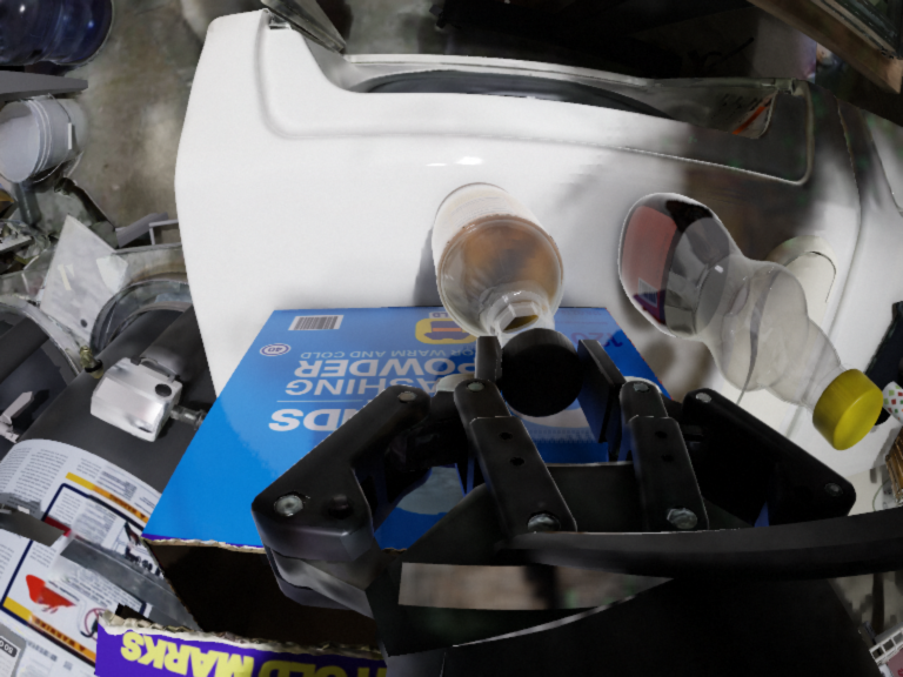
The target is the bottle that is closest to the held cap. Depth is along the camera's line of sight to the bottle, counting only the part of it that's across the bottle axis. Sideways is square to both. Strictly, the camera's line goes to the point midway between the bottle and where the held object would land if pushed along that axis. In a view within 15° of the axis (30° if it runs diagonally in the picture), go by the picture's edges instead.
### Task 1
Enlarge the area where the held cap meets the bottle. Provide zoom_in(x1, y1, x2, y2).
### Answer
zoom_in(440, 280, 610, 450)
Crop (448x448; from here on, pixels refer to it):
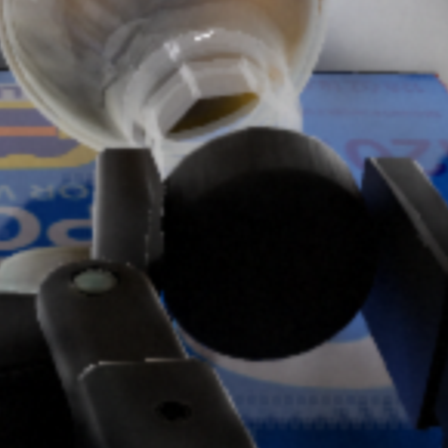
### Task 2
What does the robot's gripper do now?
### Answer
Tilt the held cap's tail end 5° away from the camera, pivoting on its leading end. Then guide it straight on.
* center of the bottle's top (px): (228, 155)
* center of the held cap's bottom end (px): (256, 224)
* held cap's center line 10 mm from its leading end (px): (268, 260)
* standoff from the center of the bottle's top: 19.8 mm
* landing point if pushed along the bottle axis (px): (229, 157)
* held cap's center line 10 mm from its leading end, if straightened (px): (272, 264)
